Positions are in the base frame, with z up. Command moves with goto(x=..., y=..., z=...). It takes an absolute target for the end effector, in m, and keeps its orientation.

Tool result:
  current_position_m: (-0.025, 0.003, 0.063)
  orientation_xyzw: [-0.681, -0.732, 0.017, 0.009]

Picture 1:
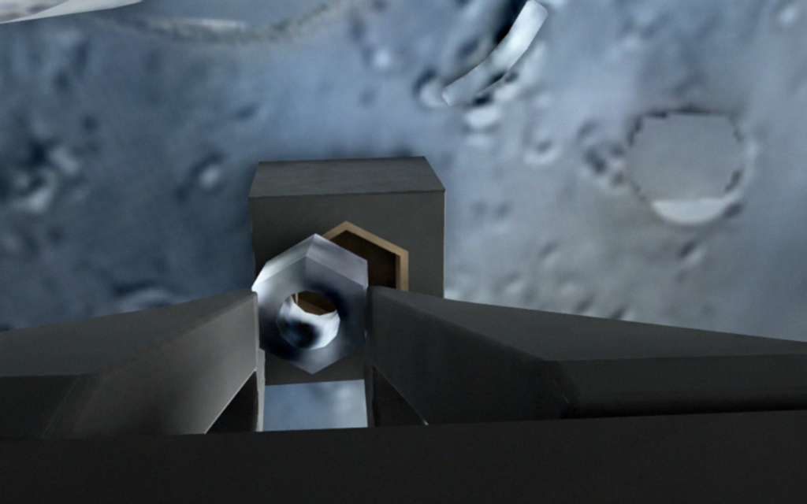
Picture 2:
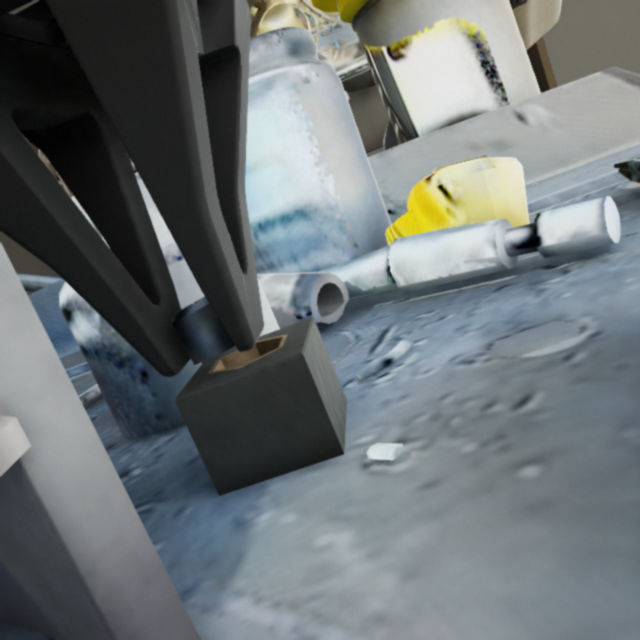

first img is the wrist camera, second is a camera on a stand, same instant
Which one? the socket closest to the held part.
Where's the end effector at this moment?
(-0.025, 0.003, 0.063)
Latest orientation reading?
[-0.681, -0.732, 0.017, 0.009]
